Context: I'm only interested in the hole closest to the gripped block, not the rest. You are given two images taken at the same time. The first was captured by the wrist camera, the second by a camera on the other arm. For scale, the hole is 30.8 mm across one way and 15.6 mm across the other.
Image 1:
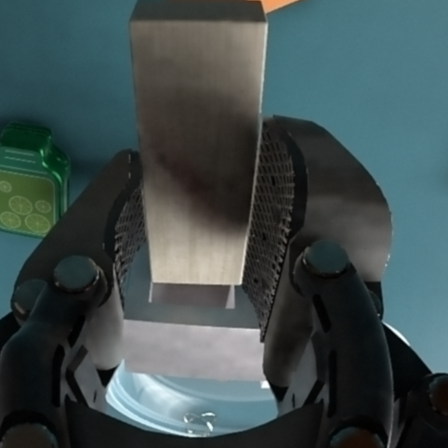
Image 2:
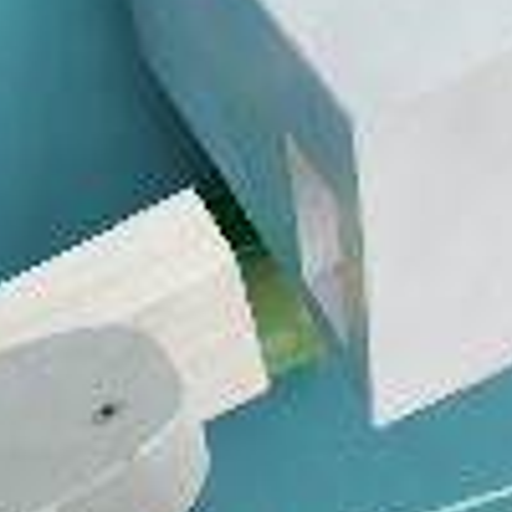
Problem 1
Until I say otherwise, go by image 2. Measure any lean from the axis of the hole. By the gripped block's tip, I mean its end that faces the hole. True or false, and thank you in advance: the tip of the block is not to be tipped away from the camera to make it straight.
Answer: False
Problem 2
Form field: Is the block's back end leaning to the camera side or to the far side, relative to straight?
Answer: The back end leans 4° to the far side.
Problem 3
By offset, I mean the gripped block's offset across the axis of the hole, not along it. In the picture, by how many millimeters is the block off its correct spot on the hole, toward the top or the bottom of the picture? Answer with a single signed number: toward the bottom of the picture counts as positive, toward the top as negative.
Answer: +1 mm
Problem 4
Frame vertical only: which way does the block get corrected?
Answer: Toward the top
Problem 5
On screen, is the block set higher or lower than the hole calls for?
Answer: lower
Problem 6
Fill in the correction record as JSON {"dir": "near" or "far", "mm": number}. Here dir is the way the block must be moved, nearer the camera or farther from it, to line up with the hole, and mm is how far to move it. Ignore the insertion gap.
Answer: {"dir": "far", "mm": 1}
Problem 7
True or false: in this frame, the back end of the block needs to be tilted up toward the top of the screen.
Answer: True
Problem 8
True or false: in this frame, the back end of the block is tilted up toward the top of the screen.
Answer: False
